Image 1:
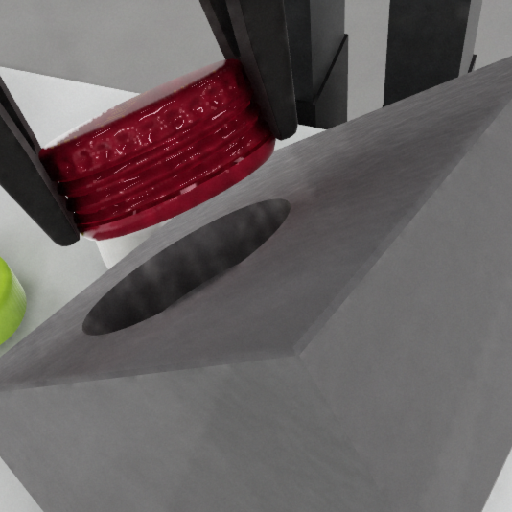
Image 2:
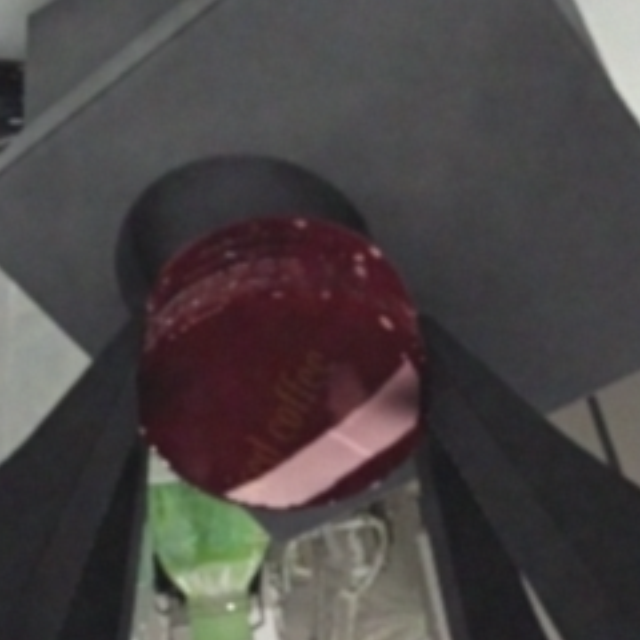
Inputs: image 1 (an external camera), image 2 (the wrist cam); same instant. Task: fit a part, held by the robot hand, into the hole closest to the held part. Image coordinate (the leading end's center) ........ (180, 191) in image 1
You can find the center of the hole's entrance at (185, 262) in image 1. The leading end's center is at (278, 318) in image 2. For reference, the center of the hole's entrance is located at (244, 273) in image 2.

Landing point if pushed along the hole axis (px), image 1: (213, 244)
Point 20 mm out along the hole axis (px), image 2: (231, 360)
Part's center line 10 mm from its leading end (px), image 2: (281, 370)
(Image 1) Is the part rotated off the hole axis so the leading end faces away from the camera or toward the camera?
Away
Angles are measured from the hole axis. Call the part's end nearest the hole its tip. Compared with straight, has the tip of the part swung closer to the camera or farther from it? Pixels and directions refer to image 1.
farther
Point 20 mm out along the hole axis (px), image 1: (125, 167)
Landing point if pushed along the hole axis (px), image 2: (281, 272)
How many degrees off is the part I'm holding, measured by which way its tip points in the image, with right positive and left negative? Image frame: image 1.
-5°
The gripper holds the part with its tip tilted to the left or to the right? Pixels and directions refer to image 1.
The tip is tilted to the left.
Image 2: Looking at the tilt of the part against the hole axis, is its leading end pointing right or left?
Left
